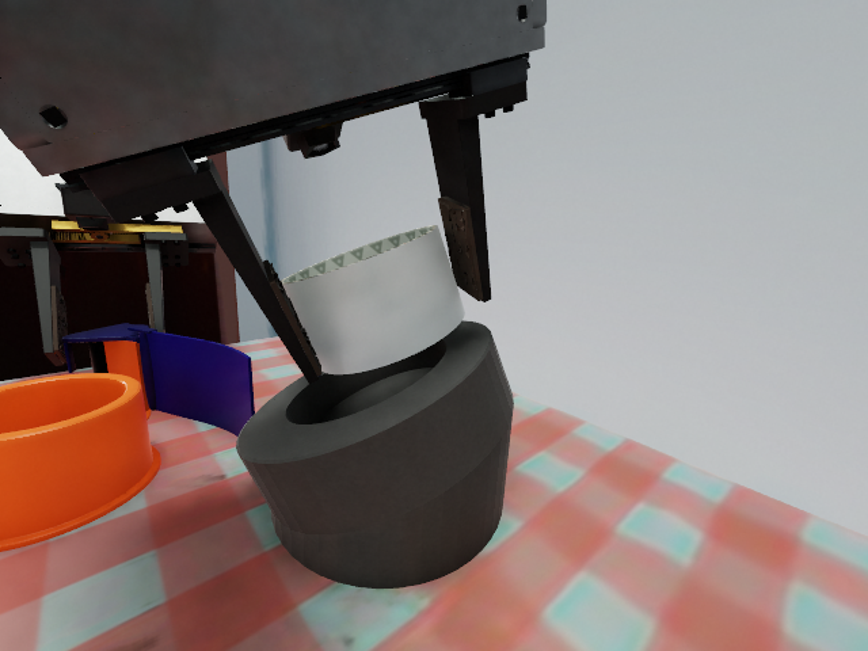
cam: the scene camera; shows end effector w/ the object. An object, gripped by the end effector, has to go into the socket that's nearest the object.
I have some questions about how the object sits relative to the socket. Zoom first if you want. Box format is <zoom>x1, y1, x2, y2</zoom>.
<zoom>200, 150, 610, 560</zoom>
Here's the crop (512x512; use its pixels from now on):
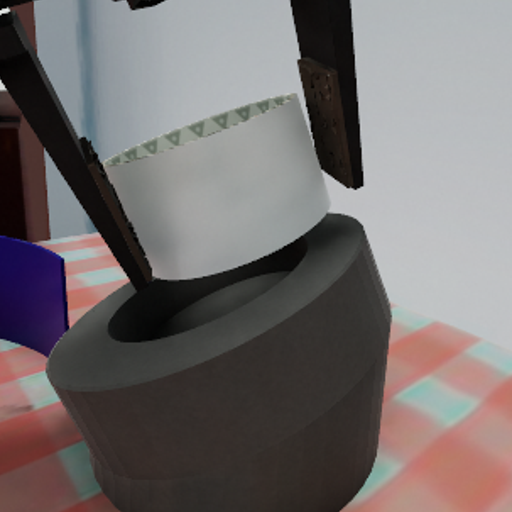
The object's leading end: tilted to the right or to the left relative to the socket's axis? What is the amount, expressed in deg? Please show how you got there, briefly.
Leading end at (239, 228)
30 mm back along its center line: (212, 161)
If it were straight, that would be at (211, 161)
The difference has a component of 1.1 px to the right
At about 2.5 px/mm, that's 1.1 / 2.5 = 0.4 mm
Its rear end leans asin(0.4 / 30) = 1° that way, so its leading end points to the left
Final answer: 1° left
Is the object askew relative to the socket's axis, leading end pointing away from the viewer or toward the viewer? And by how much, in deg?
4° away
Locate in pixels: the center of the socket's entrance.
(209, 278)
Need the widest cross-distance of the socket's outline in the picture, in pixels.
219
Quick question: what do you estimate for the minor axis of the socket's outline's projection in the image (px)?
65
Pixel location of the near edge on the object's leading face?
(258, 259)
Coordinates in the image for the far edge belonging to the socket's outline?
(203, 253)
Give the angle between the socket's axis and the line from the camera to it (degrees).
73
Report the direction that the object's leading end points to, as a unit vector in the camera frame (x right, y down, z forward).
[0.32, 0.89, 0.32]
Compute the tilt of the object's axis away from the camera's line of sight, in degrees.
73
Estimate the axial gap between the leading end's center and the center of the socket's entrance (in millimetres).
12.0
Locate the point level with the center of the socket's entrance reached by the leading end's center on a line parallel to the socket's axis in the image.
(249, 253)
